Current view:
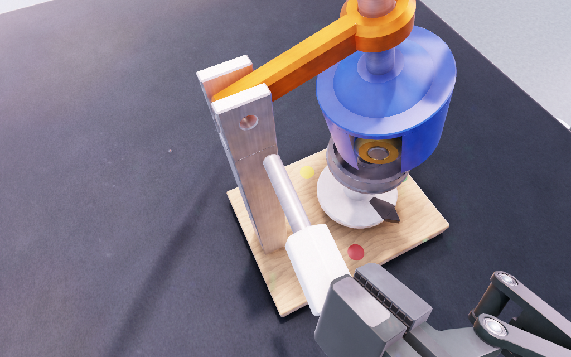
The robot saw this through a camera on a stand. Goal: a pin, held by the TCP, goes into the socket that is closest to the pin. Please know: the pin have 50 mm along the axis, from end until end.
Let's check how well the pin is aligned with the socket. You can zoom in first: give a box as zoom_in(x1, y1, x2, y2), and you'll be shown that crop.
zoom_in(190, 70, 350, 230)
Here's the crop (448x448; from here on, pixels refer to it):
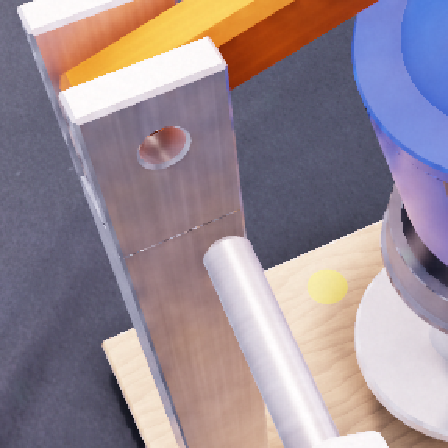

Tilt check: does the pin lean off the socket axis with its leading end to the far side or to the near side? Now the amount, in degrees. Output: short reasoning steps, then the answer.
If it were straight, the pin would be seen about 58° from end-on
It's seen about 62° from end-on
Its back end leans 62 - 58 = 4° to the far side, so its leading end points to the near side
=> 4° to the near side

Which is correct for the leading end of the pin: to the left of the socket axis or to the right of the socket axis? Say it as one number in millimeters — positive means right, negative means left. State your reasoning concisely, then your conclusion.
Leading end at (224, 246), socket at (163, 147)
Gap along the axis ≈ 17.6 mm
Pushed straight in, it lands at (168, 144)
Its miss has a component of 5.8 px right
Scale that way ≈ 7.78 px/mm
Offset = 5.8 / 7.78 = 0.7 mm
=> 0.7

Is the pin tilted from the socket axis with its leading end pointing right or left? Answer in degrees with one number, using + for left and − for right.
-4
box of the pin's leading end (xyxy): [200, 231, 247, 261]
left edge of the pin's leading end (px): (201, 257)
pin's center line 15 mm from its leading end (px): (272, 354)
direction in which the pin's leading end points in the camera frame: [-0.38, -0.83, 0.40]
